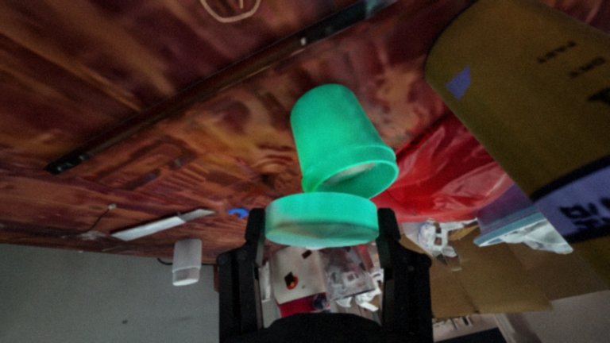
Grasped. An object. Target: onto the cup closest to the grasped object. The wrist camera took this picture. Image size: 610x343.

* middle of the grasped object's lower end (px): (320, 212)
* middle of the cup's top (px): (353, 188)
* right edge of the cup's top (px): (399, 173)
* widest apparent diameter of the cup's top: 94 px
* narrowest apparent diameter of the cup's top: 39 px
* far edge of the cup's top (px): (355, 204)
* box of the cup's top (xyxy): [309, 159, 399, 208]
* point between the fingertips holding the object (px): (320, 210)
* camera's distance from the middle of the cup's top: 14.2 cm
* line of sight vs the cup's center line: 66 deg
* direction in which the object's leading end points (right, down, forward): [0.01, -0.88, 0.47]
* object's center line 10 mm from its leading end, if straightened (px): (324, 228)
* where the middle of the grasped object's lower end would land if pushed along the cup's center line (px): (316, 197)

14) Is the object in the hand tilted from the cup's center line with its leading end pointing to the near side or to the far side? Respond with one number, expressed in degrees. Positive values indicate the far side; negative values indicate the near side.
-1

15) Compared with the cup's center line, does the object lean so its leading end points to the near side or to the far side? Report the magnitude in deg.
near side, 1 deg

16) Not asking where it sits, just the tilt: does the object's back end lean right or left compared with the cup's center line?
left

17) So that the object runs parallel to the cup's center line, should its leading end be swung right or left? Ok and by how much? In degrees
left, 14 deg
